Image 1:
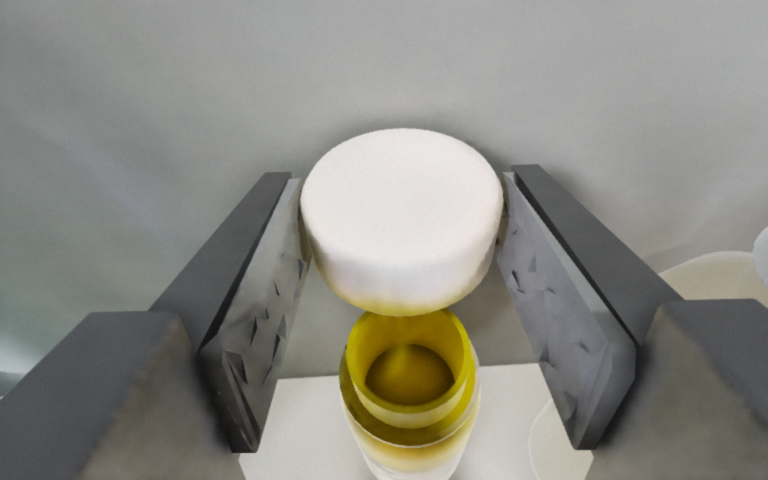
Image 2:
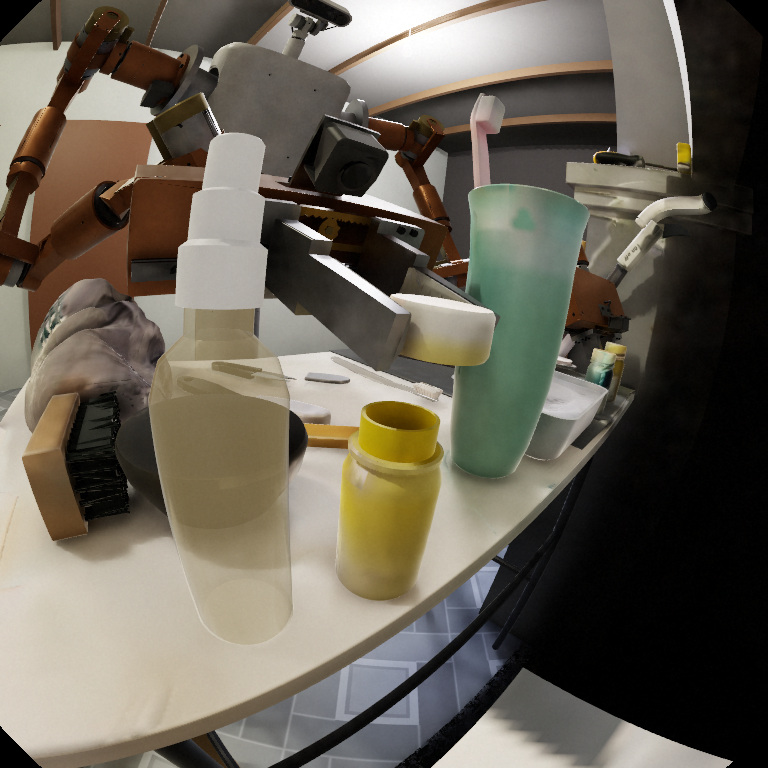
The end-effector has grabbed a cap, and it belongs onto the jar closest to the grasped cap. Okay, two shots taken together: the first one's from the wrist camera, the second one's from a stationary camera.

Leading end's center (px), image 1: (401, 242)
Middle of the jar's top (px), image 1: (407, 348)
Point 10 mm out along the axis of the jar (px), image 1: (406, 326)
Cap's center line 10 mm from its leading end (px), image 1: (400, 201)
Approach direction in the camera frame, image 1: [0.06, 0.63, 0.77]
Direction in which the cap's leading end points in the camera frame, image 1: [0.04, 0.66, 0.75]
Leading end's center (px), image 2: (434, 349)
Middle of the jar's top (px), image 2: (401, 414)
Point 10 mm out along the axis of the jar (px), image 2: (405, 385)
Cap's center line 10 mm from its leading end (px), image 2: (440, 315)
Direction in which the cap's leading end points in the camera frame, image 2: [-0.13, 0.94, 0.33]
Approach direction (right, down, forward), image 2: [-0.12, 0.95, 0.29]
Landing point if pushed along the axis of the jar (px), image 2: (422, 425)
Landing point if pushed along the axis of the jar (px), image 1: (404, 309)
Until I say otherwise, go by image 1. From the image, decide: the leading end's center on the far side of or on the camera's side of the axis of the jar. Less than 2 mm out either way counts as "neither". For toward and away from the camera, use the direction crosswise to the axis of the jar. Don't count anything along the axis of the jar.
Far side
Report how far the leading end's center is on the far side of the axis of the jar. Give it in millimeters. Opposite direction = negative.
9.4
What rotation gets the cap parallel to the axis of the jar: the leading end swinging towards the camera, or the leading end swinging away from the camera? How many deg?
Away, 2°
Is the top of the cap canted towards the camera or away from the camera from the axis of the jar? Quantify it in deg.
Away, 2°
